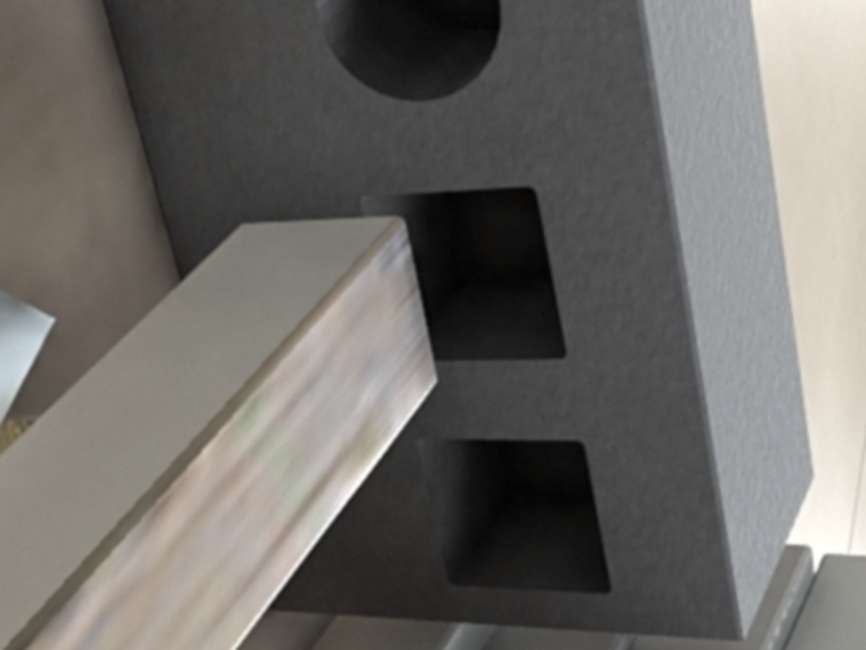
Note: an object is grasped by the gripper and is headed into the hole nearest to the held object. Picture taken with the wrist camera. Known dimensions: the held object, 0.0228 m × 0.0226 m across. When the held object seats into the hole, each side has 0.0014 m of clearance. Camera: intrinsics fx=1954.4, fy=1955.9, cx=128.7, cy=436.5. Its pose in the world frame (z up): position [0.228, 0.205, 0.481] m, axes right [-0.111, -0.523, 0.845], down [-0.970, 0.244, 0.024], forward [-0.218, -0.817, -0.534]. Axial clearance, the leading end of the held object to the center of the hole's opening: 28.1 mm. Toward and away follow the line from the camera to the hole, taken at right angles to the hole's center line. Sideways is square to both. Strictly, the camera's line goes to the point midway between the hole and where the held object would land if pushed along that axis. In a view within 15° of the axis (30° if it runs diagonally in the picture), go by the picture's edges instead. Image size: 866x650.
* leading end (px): [337, 304]
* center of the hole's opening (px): [463, 277]
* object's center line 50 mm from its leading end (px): [154, 509]
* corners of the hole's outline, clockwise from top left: [359, 196], [535, 185], [568, 359], [397, 361]
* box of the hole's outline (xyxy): [359, 185, 568, 361]
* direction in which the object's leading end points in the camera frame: [0.47, -0.48, 0.74]
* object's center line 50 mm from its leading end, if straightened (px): [151, 515]
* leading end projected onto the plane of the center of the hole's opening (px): [419, 210]

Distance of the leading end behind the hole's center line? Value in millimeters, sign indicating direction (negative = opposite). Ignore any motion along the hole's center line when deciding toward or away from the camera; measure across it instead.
-3.8

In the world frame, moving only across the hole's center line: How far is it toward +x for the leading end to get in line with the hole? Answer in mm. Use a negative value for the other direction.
-9.7

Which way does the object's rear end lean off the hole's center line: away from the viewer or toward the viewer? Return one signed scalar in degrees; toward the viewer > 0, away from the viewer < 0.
1.2

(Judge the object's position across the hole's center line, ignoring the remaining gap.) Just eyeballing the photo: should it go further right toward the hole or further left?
It should go further right.

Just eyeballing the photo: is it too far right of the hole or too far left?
It's too far left.

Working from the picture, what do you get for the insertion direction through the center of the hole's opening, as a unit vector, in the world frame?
[0.27, -0.96, 0.00]

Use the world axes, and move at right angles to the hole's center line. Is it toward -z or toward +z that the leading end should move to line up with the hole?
+z

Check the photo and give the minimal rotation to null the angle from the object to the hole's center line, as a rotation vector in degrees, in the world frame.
[-1, 0, 1]
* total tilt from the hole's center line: 1.2 deg
